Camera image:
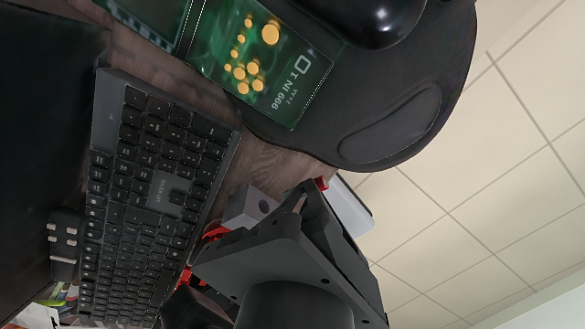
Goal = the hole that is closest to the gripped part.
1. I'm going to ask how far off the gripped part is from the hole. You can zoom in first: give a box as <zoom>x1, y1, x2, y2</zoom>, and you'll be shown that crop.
<zoom>240, 150, 340, 250</zoom>
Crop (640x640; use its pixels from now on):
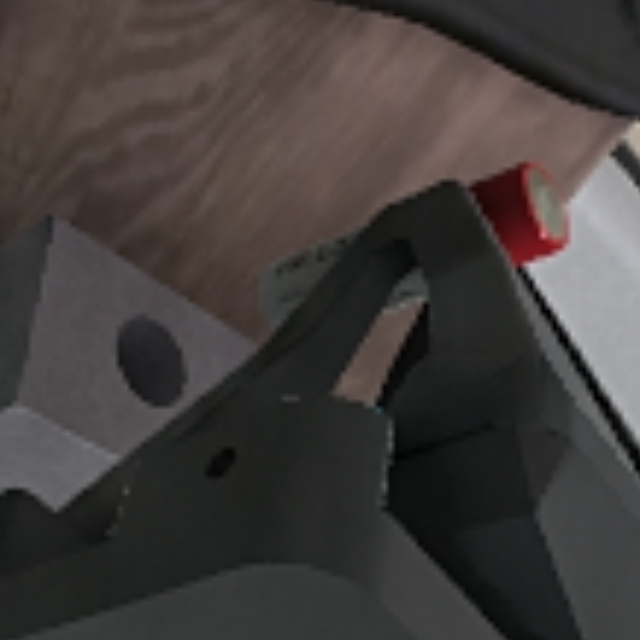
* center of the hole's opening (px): [151, 361]
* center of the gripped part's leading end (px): [283, 303]
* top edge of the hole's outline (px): [131, 317]
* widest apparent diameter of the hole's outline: 96 px
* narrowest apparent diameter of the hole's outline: 63 px
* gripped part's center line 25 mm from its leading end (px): [410, 255]
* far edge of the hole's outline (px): [179, 347]
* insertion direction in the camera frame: [-0.77, 0.46, 0.44]
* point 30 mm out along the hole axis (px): [288, 292]
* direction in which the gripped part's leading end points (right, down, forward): [-0.81, 0.38, 0.46]
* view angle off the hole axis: 50 deg
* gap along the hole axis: 23.1 mm
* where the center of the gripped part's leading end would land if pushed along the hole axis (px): [182, 353]
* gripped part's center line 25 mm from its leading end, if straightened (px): [405, 243]

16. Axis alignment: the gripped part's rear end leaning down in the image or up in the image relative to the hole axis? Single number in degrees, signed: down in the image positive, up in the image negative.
5

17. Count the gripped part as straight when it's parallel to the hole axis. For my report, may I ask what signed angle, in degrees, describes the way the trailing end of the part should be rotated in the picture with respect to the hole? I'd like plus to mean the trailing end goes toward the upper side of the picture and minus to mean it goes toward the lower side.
+5°

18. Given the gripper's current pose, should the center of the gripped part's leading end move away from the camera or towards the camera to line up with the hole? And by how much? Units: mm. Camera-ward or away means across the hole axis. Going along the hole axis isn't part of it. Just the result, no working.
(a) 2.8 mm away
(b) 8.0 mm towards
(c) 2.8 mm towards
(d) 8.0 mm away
b

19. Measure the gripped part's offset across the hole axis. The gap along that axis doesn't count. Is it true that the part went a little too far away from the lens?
Yes
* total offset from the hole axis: 8.1 mm
